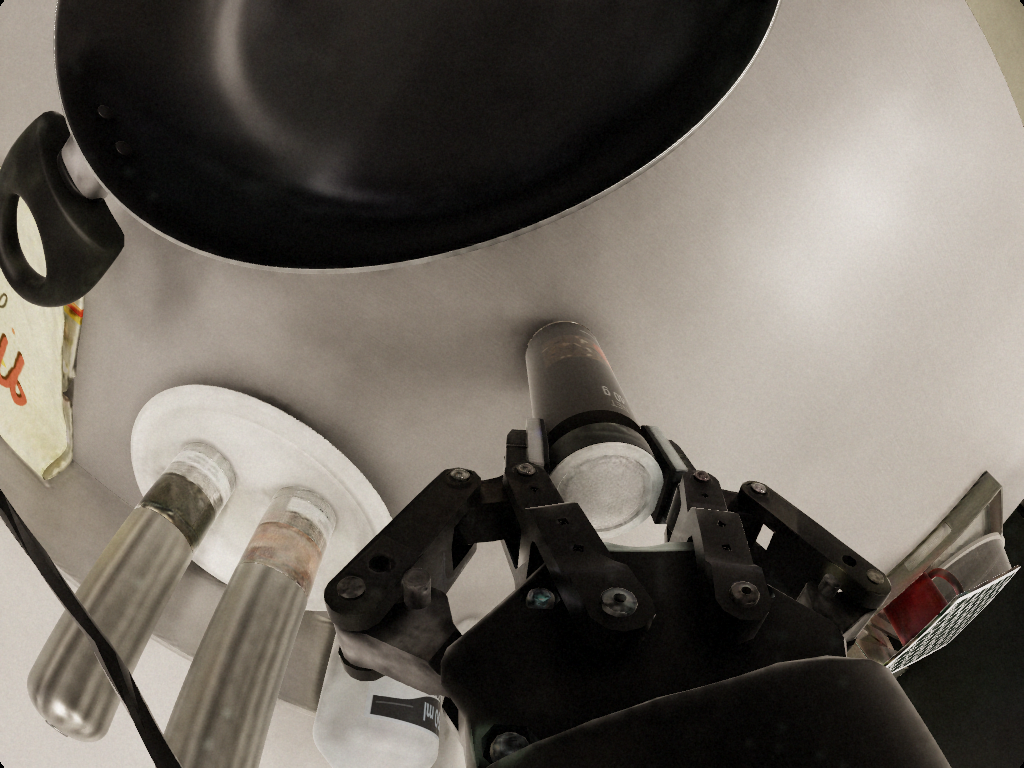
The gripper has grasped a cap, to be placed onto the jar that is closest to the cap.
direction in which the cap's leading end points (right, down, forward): [-0.01, -0.41, 0.91]
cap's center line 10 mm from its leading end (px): (602,490)
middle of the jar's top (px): (593,456)
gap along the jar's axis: 9 mm
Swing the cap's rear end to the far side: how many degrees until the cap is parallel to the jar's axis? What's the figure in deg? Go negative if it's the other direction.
+4
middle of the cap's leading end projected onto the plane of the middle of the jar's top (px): (592,456)
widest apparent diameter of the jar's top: 109 px
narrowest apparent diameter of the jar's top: 84 px
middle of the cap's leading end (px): (597,473)
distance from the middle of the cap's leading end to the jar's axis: 0 mm
